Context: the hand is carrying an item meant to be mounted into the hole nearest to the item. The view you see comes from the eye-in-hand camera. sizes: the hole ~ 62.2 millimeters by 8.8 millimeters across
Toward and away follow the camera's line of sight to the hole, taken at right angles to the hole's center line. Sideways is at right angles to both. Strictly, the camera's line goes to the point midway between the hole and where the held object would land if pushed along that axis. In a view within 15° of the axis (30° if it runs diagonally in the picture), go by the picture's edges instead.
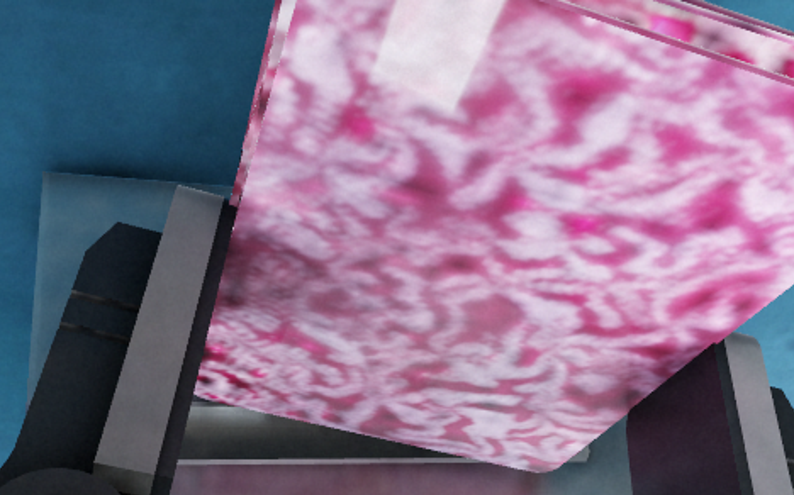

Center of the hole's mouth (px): (368, 432)
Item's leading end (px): (377, 420)
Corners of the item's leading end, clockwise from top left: (202, 363), (545, 439), (543, 474), (194, 398)
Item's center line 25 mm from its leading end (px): (426, 350)
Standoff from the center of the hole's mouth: 1.7 mm
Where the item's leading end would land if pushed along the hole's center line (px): (375, 425)
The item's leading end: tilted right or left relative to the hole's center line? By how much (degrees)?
4 deg left
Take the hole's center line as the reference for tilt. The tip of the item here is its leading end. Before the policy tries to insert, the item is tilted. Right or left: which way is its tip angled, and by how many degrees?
Left, 4 degrees
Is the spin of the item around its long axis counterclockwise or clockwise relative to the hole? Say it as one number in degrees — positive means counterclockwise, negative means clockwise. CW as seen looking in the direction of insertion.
-13
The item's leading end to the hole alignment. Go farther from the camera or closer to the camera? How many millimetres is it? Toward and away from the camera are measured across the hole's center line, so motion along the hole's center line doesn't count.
1.7 mm closer
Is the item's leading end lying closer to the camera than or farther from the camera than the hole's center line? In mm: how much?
1.7 mm farther
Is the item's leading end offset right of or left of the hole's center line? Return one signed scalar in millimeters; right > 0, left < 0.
0.4
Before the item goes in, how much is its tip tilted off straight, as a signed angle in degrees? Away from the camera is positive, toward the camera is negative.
+7°
